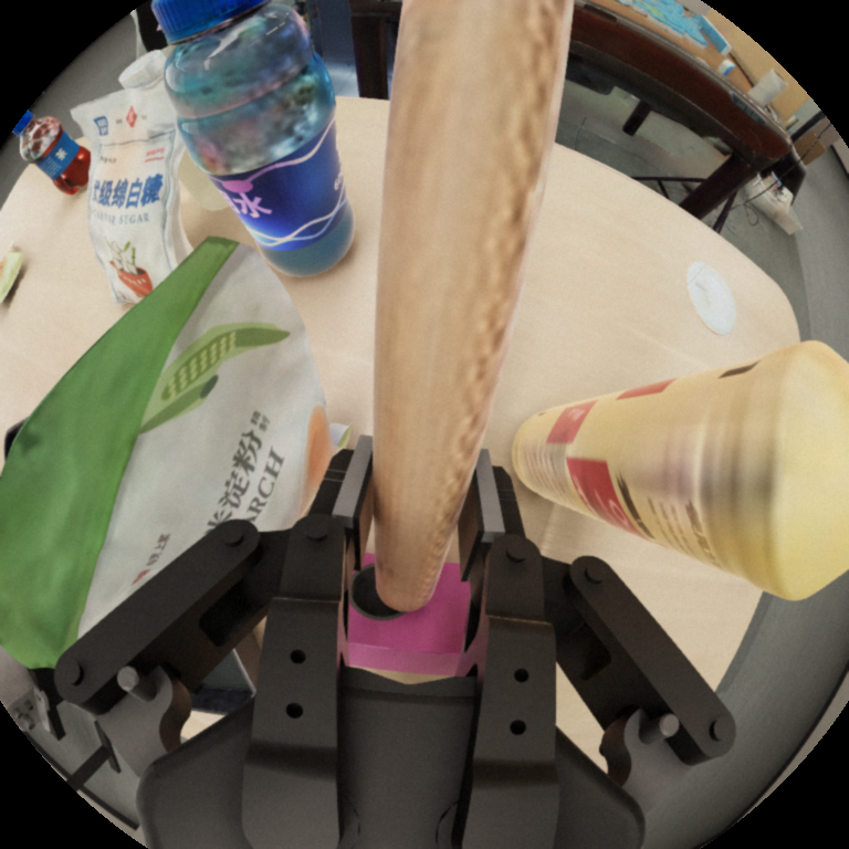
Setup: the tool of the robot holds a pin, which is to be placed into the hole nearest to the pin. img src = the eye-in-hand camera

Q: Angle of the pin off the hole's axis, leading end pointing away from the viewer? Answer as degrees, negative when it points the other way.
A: 10
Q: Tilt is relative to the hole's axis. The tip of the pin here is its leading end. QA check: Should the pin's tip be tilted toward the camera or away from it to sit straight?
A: The tip should be tilted 10° toward the camera.
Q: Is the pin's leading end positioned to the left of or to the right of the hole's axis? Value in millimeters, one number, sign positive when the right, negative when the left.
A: 11
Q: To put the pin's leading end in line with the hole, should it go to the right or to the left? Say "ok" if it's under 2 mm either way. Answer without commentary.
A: left
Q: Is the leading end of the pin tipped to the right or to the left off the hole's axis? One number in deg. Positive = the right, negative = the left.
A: 1
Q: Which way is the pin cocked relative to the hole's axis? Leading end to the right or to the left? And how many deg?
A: 1 deg right
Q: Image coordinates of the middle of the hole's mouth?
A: [381, 590]
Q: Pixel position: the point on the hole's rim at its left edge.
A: [351, 586]
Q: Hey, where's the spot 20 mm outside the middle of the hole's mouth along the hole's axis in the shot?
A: [382, 567]
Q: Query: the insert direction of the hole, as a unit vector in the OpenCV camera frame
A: [-0.12, 0.85, 0.52]
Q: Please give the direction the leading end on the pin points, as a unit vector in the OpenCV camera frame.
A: [-0.10, 0.75, 0.66]
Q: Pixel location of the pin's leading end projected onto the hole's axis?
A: [381, 585]
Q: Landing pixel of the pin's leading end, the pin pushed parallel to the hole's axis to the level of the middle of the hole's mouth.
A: [404, 590]
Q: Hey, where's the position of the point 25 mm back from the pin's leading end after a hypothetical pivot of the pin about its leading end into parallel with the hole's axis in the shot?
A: [409, 554]
